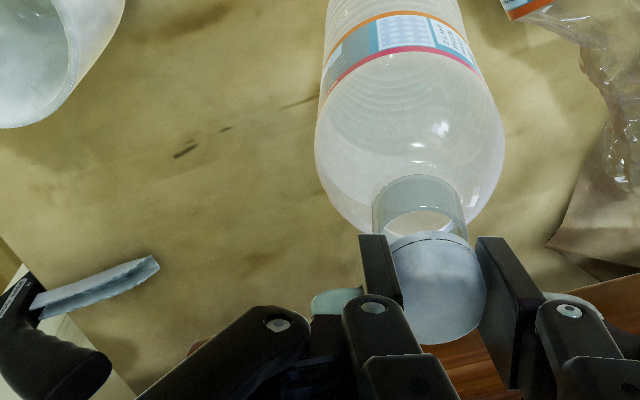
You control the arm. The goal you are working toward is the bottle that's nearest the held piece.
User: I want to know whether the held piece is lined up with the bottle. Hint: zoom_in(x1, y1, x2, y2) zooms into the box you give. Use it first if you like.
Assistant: zoom_in(350, 160, 520, 330)
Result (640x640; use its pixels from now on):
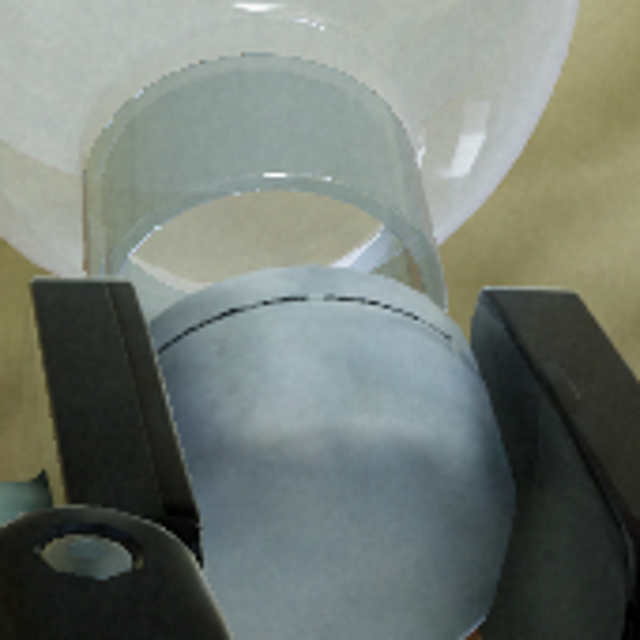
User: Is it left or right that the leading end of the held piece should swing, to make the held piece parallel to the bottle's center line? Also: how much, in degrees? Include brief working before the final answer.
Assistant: Leading end at (286, 410)
10 mm back along its center line: (310, 511)
If it were straight, that would be at (299, 509)
The difference has a component of 10.2 px right
At about 15.32 px/mm, that's 10.2 / 15.32 = 0.7 mm
Its back end leans asin(0.7 / 10) = 4° that way, so its leading end points left
=> right, 4°
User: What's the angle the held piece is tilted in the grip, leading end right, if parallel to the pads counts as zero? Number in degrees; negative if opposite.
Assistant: -1
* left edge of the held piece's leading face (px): (95, 440)
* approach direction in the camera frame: [0.04, -0.57, 0.82]
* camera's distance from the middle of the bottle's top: 18.2 cm
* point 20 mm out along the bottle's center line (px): (291, 507)
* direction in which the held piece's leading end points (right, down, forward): [-0.03, -0.58, 0.81]
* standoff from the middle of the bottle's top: 10.2 mm
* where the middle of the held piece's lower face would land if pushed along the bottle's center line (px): (273, 318)
